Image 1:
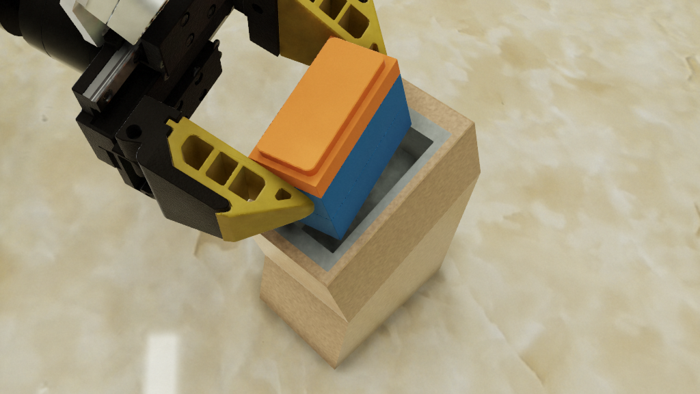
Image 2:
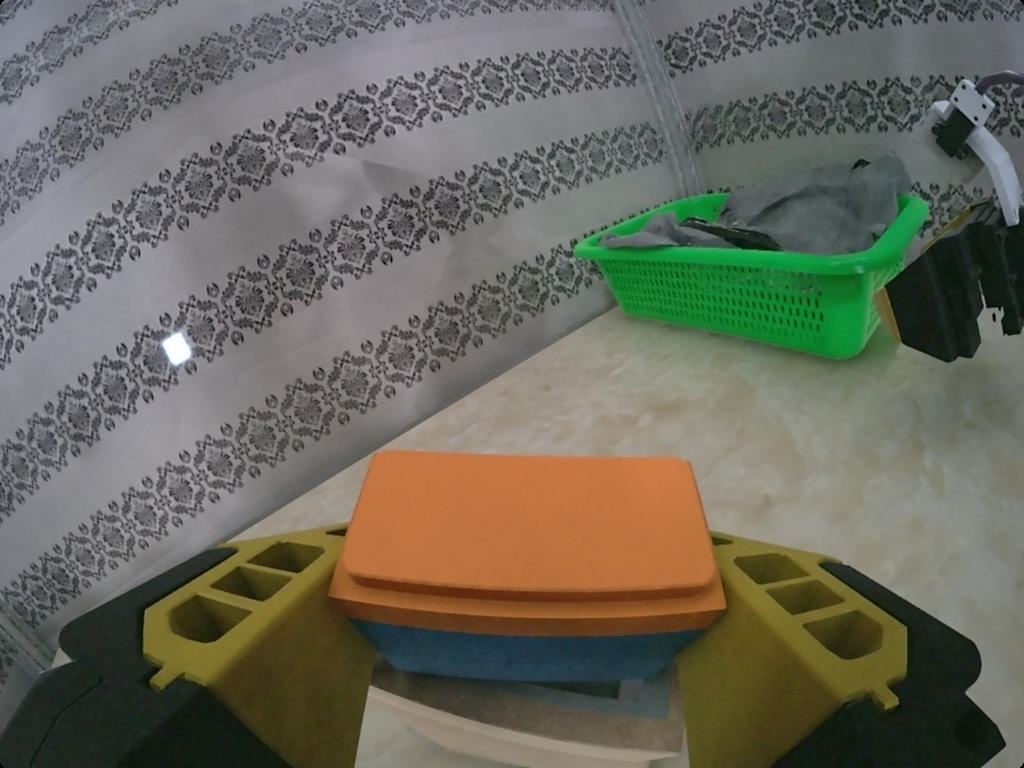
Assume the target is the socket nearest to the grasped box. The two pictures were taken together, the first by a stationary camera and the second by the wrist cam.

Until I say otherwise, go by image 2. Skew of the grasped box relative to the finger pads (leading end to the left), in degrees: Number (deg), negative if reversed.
-0.3
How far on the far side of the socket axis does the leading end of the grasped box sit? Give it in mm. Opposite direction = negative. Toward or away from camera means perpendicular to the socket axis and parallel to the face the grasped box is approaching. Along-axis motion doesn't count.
-3.1
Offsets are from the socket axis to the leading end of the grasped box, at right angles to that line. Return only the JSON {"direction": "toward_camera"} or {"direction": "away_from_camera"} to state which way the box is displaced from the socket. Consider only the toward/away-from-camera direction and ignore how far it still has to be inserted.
{"direction": "toward_camera"}
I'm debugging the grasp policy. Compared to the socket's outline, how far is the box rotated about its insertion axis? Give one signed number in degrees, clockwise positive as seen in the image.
-11.8°
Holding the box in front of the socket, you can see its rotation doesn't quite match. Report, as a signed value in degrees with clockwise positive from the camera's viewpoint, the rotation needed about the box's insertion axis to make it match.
+11.8 degrees
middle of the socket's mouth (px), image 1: (354, 175)
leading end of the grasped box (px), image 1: (346, 167)
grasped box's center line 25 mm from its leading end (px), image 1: (335, 138)
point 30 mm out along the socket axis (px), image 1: (340, 140)
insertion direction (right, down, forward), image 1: [0.20, 0.46, 0.87]
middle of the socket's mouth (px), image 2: (525, 618)
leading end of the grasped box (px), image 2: (525, 623)
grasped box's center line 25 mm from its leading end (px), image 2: (527, 585)
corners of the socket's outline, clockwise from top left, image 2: (431, 535), (654, 582), (639, 702), (385, 641)
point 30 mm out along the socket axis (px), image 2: (529, 571)
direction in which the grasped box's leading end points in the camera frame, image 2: [0.01, 0.77, 0.63]
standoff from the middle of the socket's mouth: 4.4 mm
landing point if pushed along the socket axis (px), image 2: (525, 628)
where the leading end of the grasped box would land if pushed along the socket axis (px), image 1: (348, 172)
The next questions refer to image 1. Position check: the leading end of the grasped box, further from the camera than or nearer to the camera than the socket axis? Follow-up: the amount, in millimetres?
2.4 mm further
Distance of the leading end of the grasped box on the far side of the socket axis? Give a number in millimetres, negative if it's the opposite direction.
+2.4
